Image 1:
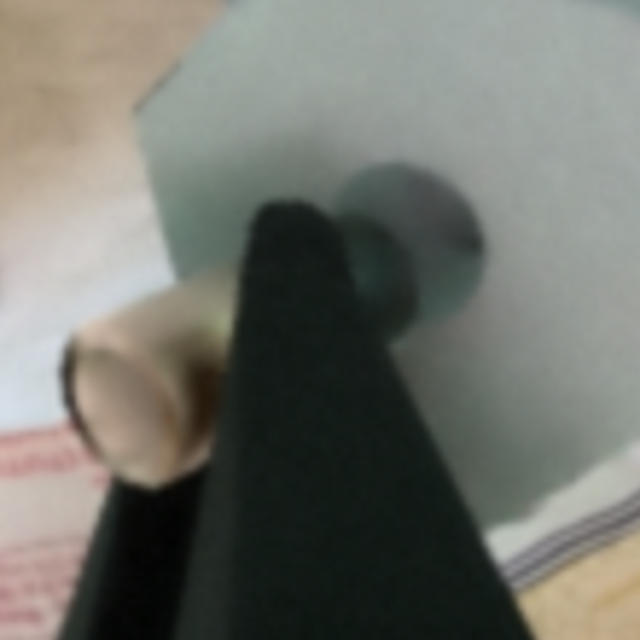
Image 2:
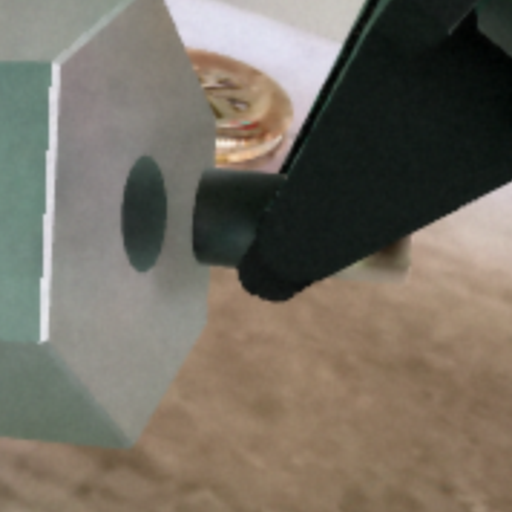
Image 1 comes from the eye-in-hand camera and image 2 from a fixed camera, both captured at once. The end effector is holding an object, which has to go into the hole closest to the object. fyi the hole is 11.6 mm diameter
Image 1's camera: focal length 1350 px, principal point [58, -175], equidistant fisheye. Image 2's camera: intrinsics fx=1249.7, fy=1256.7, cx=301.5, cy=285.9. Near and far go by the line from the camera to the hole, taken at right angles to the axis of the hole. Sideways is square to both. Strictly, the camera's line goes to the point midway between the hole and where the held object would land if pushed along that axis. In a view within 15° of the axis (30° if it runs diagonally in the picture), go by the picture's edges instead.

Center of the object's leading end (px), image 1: [359, 280]
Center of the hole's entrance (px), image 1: [404, 244]
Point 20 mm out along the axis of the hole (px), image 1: [239, 375]
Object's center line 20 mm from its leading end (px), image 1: [123, 403]
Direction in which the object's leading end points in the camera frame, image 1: [0.76, -0.10, 0.64]
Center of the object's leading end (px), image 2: [202, 215]
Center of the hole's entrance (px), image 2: [145, 214]
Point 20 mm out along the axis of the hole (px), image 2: [342, 222]
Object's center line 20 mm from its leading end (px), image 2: [407, 235]
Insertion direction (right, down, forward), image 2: [-0.96, -0.05, 0.26]
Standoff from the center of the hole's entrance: 6 mm
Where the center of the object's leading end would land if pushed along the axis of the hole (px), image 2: [146, 213]
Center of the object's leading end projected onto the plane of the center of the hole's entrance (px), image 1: [401, 246]

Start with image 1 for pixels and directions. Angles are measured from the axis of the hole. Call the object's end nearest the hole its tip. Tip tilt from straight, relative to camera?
7° toward the camera.

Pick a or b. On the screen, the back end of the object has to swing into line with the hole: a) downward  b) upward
a

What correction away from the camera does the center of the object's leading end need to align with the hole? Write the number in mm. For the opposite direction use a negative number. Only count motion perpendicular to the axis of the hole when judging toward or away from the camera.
0
